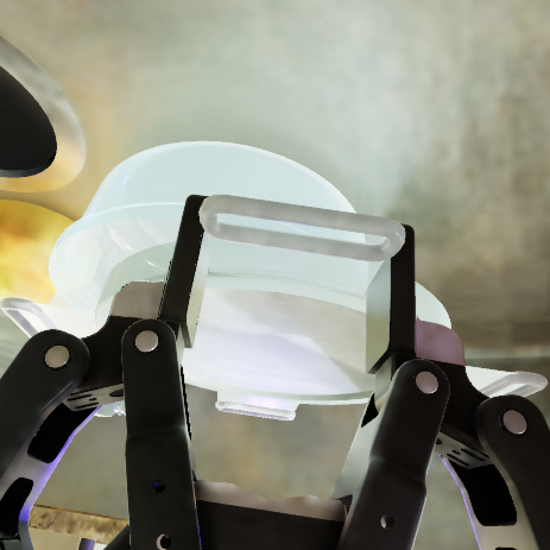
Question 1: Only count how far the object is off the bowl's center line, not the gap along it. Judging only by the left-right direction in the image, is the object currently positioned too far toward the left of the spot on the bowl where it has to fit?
No
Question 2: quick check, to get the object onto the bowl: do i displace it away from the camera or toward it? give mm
toward the camera, 5.0 mm
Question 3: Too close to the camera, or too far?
Too far.
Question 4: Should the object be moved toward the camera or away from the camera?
toward the camera
